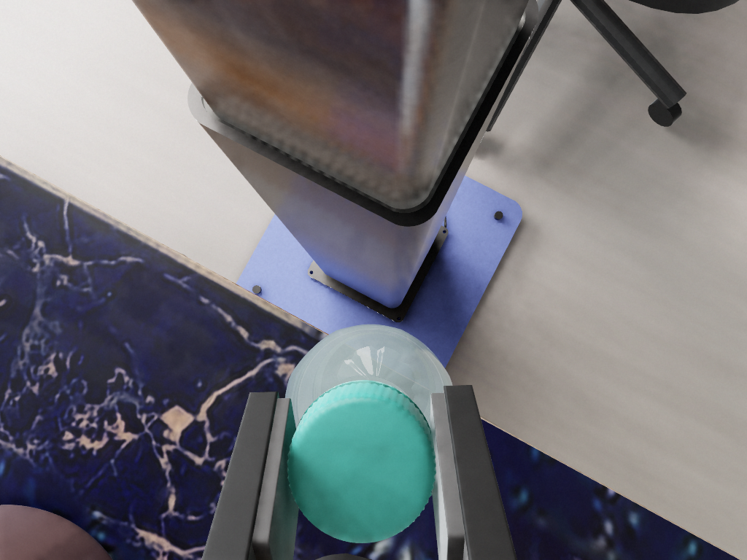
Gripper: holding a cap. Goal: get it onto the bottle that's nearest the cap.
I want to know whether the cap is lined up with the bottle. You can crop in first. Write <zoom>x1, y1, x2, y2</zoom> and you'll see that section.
<zoom>230, 290, 500, 560</zoom>
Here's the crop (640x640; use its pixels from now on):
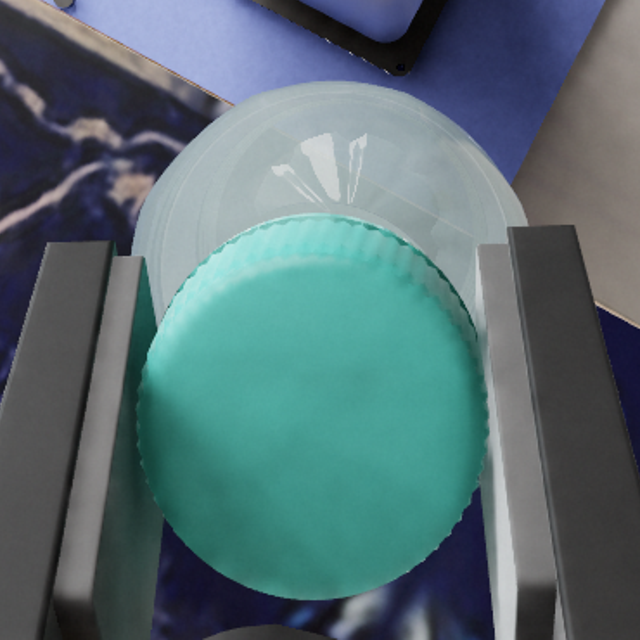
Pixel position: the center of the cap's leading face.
[318, 376]
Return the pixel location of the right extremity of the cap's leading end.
[482, 376]
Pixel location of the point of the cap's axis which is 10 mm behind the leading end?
[314, 405]
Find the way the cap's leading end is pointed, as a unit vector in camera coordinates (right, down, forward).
[0.02, 0.02, 1.00]
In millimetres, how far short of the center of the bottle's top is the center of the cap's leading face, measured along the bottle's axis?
Can't tell exactly from nearly end-on: about 8 to 26 mm. A side view would settle it.
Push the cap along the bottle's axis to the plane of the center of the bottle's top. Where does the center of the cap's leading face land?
[323, 349]
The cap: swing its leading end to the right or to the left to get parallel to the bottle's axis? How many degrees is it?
0°
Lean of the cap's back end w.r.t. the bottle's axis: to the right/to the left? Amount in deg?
0°
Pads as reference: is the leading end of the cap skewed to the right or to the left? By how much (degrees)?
0°
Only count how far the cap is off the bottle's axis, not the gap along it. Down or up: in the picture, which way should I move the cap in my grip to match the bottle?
up
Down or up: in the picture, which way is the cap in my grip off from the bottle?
down
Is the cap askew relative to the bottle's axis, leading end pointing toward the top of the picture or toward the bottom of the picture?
up
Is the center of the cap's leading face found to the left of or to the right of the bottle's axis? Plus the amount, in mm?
0.6 mm right
